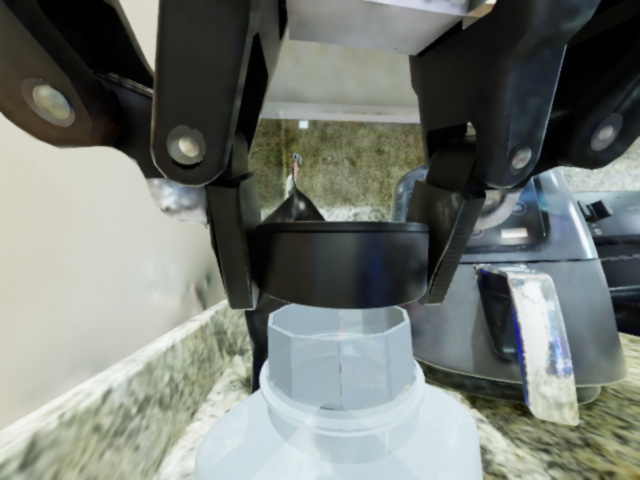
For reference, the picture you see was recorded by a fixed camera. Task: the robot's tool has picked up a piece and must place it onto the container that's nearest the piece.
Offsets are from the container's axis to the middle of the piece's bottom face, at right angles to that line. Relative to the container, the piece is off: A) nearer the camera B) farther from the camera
A

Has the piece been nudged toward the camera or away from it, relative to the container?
Toward it

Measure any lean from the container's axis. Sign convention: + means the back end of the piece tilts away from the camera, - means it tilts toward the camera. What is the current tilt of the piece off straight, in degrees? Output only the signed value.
-6

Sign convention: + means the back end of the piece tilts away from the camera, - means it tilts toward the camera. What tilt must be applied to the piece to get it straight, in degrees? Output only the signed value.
+6

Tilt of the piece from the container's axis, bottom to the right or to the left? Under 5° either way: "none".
none
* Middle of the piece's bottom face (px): (337, 280)
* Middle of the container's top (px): (336, 311)
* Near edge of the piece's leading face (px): (339, 310)
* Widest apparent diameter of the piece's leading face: 170 px
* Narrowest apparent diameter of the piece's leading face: 43 px
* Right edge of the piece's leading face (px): (418, 281)
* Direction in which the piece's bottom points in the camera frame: [0.00, 1.00, 0.03]
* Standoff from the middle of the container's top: 12 mm
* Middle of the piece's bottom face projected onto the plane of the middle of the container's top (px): (339, 314)
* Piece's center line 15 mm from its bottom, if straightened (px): (335, 237)
